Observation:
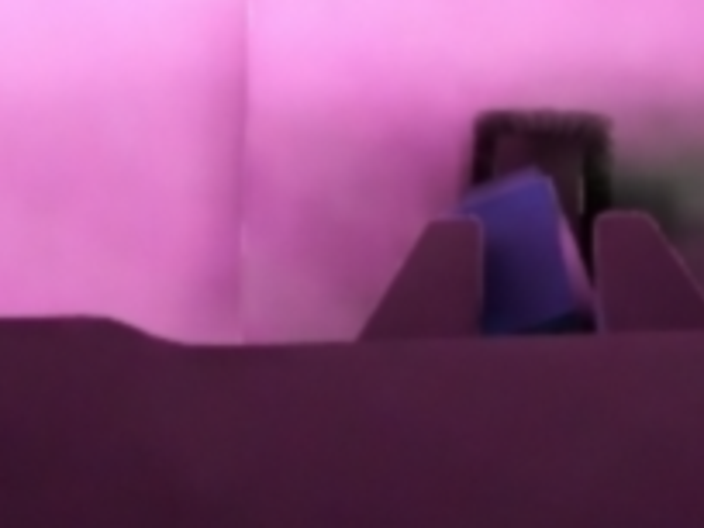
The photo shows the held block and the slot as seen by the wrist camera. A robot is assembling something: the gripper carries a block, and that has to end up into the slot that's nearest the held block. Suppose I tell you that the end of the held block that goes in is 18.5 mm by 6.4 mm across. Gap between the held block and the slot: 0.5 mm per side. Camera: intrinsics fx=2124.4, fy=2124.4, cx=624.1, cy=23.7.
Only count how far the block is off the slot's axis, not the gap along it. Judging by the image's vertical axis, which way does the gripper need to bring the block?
Up
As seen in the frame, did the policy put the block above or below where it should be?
Below
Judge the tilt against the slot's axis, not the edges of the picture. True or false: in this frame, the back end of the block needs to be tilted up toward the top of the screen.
True
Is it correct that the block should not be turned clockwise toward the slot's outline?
No
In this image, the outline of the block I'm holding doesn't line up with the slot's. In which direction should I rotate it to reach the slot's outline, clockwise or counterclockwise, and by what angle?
Clockwise, 23°.
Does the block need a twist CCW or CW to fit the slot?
It needs a 23° twist CW.
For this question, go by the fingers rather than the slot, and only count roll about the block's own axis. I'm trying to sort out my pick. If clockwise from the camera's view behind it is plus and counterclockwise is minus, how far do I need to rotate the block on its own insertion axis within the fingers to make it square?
19°
